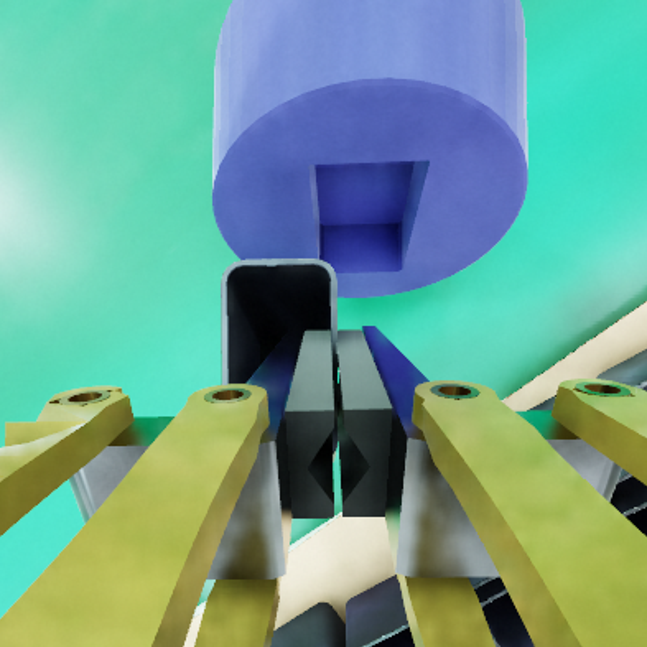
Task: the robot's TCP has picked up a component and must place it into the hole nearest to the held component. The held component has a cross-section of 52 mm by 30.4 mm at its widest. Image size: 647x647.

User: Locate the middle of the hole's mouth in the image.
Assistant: (363, 228)
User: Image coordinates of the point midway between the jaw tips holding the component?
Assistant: (333, 366)
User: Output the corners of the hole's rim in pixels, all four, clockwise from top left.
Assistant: (308, 165), (430, 160), (401, 271), (319, 273)
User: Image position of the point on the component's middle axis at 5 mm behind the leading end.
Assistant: (288, 317)
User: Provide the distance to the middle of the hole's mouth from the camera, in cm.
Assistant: 16.3 cm
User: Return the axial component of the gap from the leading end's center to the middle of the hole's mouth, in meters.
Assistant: 0.0271 m
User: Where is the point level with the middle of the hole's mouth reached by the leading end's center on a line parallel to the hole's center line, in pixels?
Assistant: (289, 221)
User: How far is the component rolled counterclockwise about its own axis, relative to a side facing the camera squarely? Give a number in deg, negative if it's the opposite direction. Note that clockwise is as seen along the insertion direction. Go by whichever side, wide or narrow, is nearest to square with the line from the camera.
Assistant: 5
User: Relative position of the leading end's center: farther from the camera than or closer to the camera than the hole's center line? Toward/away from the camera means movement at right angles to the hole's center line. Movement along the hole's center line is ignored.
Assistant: Closer
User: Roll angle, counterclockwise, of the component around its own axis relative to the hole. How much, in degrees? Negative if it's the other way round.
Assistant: -2
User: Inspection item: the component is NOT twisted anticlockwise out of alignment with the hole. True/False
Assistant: True
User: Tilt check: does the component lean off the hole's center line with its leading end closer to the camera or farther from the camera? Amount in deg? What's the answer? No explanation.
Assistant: Closer, 2°
